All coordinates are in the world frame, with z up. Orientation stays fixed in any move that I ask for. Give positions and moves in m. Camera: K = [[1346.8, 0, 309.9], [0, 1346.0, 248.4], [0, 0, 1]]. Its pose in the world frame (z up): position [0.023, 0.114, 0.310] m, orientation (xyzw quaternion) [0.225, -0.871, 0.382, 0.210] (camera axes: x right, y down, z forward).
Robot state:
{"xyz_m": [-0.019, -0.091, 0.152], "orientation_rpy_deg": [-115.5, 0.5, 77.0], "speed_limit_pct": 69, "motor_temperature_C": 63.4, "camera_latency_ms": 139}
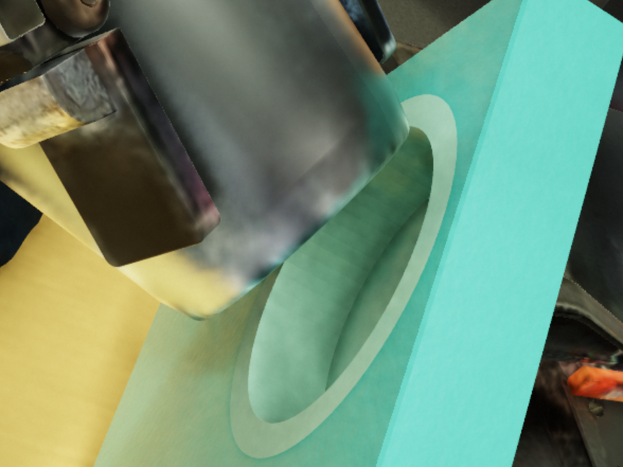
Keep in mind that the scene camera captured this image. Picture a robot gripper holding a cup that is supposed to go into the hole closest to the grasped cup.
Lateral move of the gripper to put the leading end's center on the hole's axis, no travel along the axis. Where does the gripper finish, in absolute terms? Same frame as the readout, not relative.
[-0.019, -0.092, 0.145]
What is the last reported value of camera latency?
139 ms
